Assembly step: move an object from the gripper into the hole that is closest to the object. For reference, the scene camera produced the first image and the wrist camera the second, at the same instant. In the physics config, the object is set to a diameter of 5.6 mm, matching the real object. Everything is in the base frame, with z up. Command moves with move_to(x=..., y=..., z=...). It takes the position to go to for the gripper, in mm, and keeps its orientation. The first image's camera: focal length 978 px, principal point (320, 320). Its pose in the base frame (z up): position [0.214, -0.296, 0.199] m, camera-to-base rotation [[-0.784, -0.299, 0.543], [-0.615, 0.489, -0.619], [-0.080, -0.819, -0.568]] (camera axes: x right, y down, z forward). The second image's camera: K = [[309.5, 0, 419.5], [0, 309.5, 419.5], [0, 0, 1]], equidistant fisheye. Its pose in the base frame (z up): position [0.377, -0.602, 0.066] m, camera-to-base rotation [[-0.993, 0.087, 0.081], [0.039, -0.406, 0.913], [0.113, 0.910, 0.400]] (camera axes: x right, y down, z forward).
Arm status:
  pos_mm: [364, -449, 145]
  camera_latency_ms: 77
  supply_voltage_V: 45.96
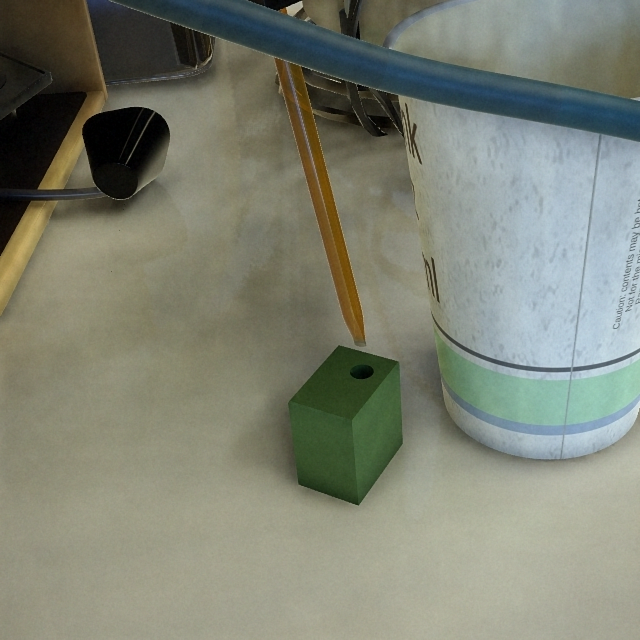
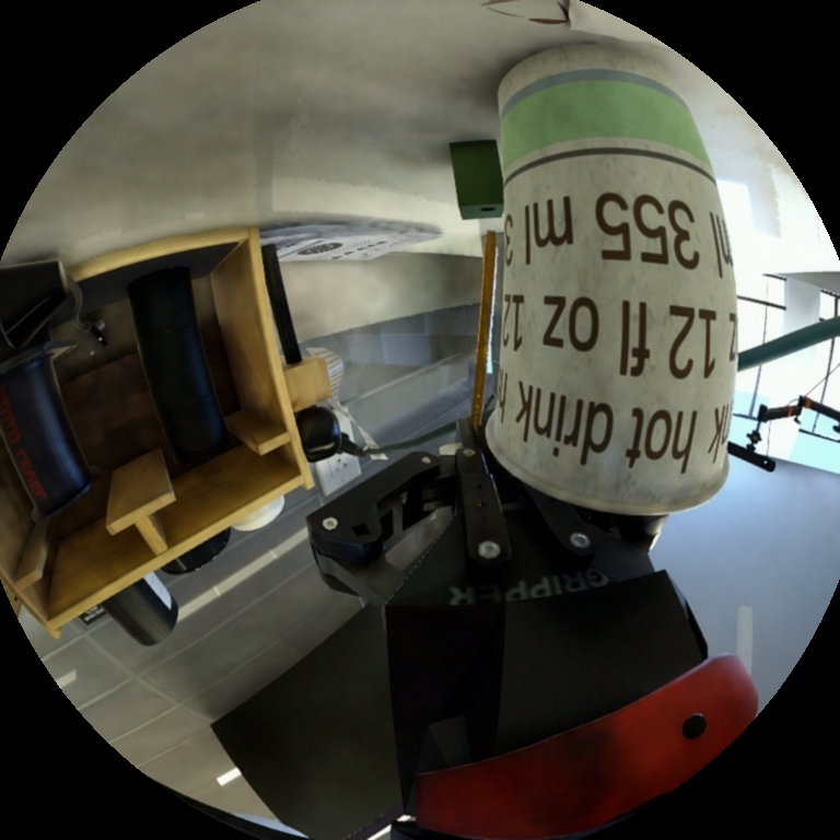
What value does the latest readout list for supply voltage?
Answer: 45.96 V
